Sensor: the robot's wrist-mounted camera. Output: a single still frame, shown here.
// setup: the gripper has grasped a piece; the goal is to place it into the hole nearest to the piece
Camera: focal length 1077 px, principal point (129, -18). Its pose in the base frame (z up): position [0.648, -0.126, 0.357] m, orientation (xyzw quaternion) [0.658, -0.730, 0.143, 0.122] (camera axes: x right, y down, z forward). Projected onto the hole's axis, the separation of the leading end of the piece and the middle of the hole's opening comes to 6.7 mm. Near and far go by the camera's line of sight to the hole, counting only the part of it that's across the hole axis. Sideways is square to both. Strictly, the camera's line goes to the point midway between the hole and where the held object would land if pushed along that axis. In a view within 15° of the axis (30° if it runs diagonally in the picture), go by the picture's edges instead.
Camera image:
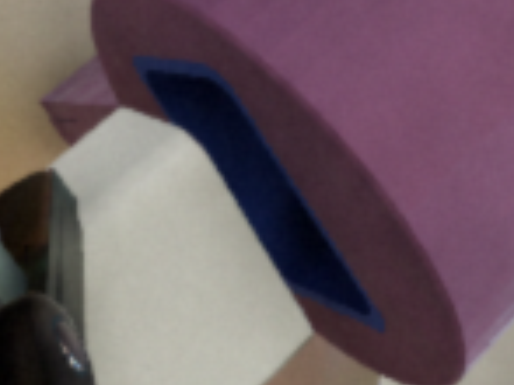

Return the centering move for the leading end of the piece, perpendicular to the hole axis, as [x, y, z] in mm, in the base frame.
[-0.2, -0.1, 0.0]
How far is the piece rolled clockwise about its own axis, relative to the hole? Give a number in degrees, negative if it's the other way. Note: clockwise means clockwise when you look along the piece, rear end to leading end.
+6
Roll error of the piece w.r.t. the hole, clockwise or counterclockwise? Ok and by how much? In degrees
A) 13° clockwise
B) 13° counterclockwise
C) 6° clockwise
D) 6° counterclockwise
C
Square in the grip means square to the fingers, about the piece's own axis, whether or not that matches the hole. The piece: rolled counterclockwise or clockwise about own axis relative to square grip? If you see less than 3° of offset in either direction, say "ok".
ok
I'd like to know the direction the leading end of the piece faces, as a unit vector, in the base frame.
[0.50, -0.87, 0.01]
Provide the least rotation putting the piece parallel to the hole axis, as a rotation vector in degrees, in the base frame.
[1, 0, 0]
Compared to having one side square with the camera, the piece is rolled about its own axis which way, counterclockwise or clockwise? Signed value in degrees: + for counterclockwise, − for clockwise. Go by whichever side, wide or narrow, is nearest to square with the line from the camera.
-31
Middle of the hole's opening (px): (253, 188)
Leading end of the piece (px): (218, 217)
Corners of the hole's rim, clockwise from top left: (137, 68), (219, 78), (382, 322), (280, 277)
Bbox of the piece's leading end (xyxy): [116, 100, 328, 343]
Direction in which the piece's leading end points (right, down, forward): [0.75, -0.58, 0.31]
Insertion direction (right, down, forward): [0.75, -0.58, 0.32]
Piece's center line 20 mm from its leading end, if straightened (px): (112, 314)
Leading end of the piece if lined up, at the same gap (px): (219, 219)
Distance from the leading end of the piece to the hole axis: 0.0003 m
